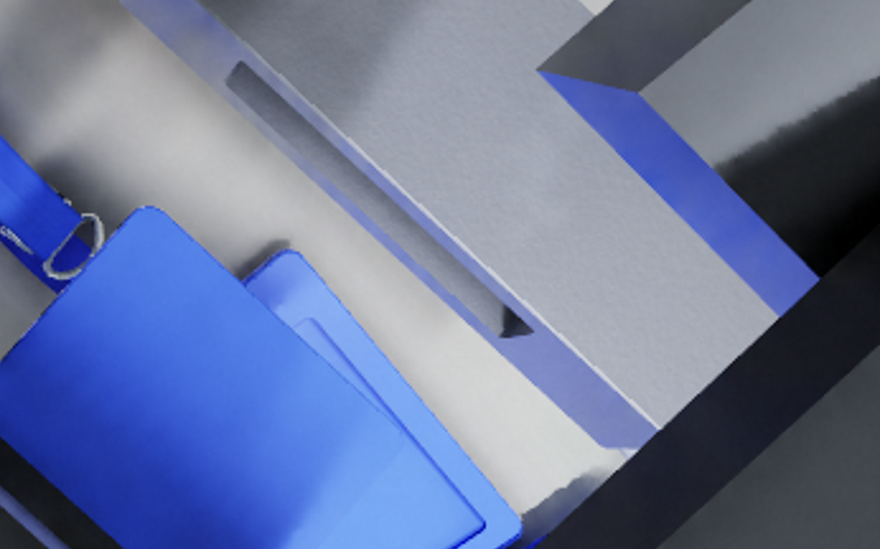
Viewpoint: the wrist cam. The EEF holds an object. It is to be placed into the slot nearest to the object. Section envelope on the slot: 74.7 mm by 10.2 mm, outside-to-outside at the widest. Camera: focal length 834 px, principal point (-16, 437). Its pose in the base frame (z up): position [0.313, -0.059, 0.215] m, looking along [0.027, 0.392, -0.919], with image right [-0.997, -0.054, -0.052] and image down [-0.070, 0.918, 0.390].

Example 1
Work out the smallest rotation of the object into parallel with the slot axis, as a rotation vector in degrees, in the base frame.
[0, 0, 0]
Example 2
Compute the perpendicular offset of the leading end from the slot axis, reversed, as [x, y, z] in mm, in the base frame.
[0.6, -1.1, 1.2]
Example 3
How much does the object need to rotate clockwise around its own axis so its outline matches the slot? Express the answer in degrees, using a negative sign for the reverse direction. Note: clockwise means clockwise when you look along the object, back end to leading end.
-1
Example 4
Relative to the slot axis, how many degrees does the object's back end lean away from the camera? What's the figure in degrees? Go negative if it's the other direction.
0
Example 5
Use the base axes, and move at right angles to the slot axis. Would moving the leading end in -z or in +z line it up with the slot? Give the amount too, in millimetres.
+z, 1 mm
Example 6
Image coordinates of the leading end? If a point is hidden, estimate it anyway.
(277, 319)
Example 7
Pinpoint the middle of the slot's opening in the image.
(375, 204)
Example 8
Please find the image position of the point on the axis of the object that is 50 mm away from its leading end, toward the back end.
(105, 516)
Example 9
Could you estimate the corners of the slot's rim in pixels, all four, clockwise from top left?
(240, 58), (537, 333), (500, 339), (222, 82)
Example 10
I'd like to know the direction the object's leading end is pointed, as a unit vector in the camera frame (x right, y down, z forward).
[0.66, -0.75, 0.02]
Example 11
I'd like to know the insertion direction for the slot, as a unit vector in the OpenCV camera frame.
[0.67, -0.75, 0.02]
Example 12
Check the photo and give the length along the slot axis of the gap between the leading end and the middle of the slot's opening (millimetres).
28 mm
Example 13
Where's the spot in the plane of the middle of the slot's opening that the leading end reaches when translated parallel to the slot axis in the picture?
(375, 209)
